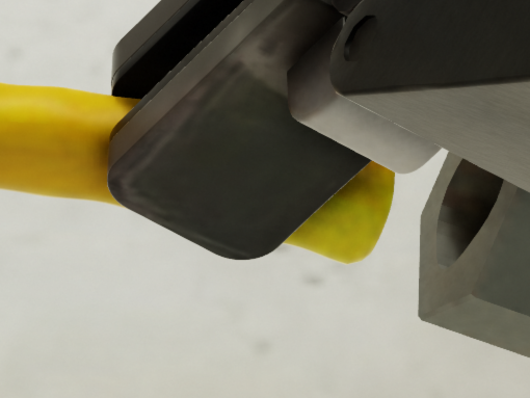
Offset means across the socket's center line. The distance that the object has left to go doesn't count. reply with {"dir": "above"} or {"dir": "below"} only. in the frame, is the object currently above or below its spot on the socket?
{"dir": "below"}
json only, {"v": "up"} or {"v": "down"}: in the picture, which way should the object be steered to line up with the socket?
{"v": "up"}
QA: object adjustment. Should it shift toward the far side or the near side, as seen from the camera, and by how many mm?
Far side, 1.7 mm
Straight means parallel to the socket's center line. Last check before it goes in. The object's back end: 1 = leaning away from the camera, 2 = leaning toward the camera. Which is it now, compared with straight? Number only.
1
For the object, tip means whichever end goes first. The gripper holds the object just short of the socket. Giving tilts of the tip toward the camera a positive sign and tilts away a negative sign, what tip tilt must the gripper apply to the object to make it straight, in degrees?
-5°
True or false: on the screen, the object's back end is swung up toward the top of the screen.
False
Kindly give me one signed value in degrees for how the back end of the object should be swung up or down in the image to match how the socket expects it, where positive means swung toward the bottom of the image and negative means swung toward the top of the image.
-8°
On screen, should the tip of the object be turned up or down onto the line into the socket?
down
